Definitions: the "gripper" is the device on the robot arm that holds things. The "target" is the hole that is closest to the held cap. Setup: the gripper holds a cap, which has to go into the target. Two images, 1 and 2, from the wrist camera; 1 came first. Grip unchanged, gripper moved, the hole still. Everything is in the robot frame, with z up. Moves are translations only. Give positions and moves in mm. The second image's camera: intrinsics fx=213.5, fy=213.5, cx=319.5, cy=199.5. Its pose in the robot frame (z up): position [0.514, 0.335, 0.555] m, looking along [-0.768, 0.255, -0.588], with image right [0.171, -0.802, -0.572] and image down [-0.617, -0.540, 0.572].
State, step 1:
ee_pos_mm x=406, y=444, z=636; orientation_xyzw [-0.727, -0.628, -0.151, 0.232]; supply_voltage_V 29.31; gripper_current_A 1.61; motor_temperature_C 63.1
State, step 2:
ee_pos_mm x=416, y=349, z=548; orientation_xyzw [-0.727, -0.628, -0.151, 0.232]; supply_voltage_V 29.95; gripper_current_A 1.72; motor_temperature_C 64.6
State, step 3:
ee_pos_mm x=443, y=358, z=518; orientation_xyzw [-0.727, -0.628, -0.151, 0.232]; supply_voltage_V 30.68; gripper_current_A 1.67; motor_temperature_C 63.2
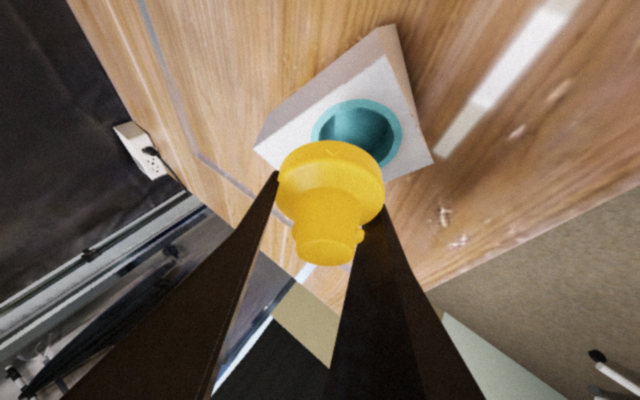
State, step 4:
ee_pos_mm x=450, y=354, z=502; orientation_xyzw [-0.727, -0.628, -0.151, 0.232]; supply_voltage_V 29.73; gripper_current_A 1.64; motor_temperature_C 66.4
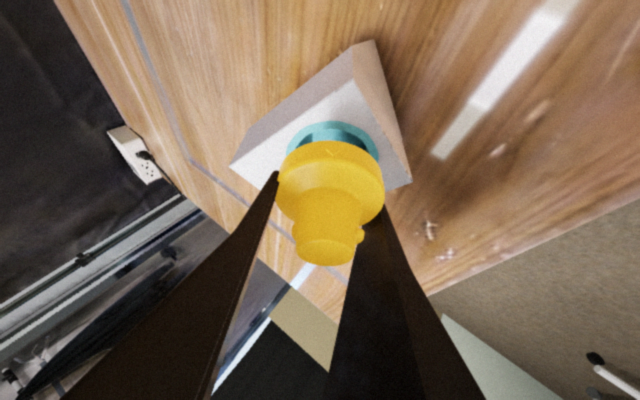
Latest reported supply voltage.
29.73 V
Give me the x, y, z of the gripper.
x=450, y=354, z=502
